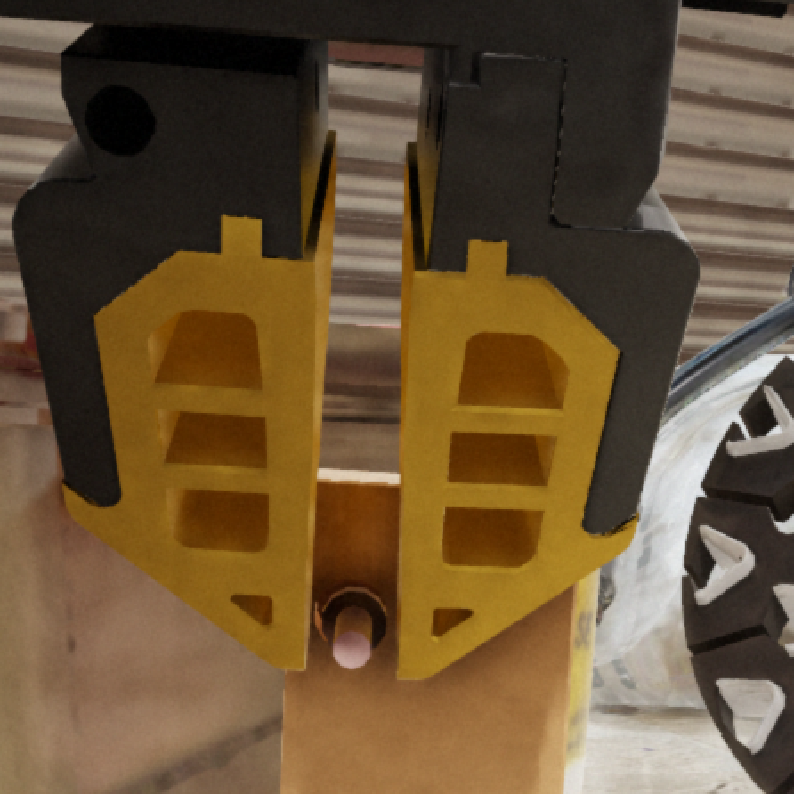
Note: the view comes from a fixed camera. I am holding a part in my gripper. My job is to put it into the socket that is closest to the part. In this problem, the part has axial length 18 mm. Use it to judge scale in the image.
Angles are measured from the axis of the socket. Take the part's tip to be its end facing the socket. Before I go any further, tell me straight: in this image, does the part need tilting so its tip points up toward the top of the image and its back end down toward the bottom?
No
